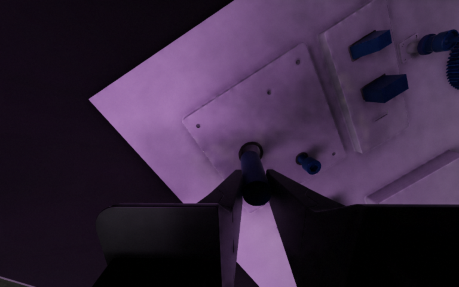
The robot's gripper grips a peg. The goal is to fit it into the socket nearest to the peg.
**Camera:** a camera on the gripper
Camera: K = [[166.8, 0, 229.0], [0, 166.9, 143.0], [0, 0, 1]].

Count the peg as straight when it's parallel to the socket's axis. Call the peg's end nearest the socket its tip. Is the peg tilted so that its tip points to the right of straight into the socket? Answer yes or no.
yes
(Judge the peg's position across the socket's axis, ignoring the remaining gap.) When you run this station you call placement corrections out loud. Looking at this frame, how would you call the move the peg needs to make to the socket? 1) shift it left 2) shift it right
2
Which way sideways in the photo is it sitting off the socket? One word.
left
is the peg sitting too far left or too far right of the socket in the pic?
too far left
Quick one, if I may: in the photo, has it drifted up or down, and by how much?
Down, 2.2 mm
